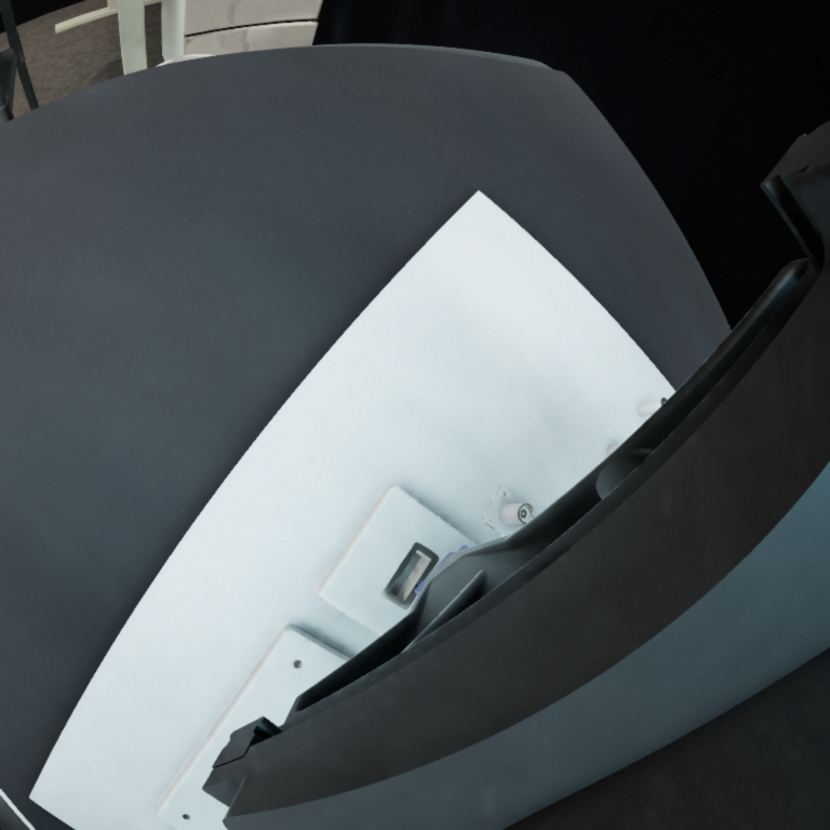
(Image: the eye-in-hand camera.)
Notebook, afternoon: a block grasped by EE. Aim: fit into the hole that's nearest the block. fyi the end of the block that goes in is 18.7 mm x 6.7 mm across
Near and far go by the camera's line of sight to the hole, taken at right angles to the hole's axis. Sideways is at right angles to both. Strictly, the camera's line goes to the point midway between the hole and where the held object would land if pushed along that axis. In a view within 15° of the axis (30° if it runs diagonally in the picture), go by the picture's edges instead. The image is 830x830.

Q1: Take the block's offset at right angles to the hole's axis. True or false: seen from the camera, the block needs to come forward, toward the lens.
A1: True

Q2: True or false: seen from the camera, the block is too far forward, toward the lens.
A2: False

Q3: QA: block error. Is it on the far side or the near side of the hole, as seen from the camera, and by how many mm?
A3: Far side, 2.1 mm

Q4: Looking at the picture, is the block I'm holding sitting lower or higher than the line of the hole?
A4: higher

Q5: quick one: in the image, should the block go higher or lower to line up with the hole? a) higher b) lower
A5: b

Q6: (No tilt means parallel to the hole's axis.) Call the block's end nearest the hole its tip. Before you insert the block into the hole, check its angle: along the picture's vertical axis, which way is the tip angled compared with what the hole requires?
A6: Down

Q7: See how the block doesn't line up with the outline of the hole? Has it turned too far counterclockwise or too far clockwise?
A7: clockwise

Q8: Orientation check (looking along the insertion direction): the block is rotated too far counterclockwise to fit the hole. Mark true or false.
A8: False
